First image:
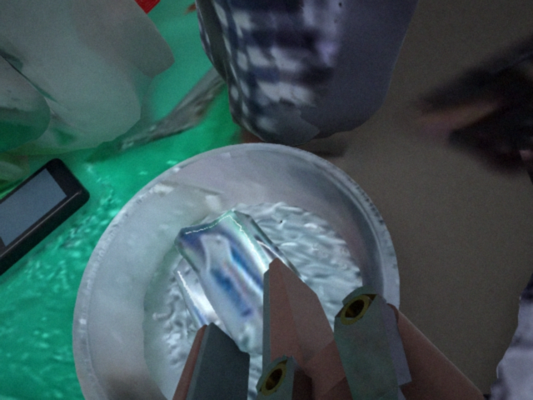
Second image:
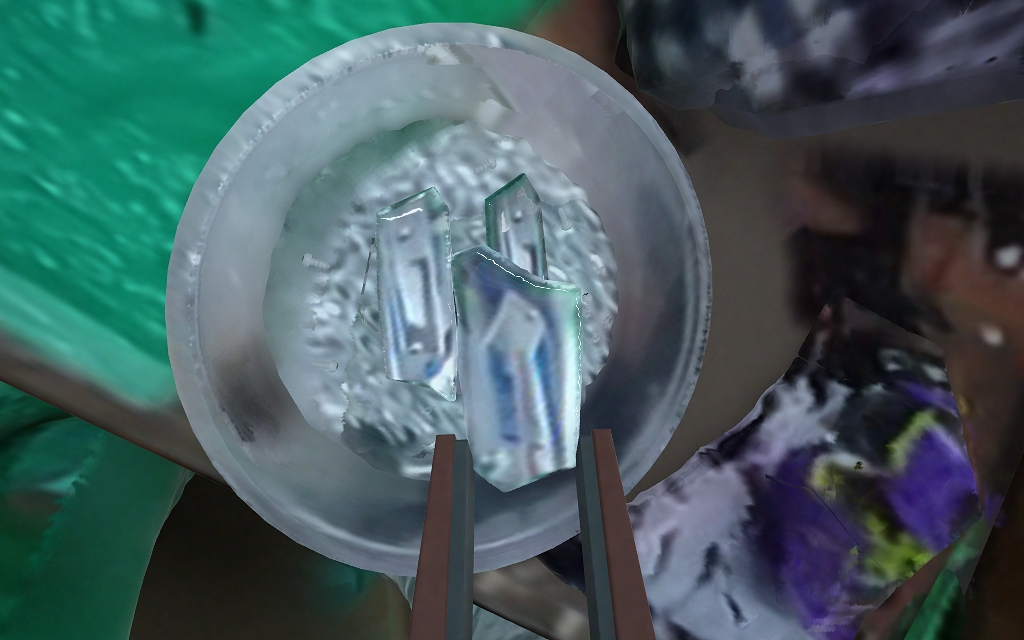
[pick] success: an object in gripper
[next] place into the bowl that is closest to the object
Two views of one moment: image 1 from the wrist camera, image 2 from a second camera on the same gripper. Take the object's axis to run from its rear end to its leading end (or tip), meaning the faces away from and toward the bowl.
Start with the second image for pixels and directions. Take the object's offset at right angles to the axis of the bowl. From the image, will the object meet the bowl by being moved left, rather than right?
Yes
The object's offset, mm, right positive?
6 mm
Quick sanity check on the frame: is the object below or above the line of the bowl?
Below
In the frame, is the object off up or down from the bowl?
down
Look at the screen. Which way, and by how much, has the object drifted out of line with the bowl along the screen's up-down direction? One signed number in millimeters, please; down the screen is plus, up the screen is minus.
+15 mm
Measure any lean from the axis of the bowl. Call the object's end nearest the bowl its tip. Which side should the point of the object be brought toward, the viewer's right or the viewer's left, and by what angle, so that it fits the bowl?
The viewer's left, 17°
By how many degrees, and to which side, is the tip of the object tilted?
17° to the right
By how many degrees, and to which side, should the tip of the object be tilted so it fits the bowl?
17° to the left
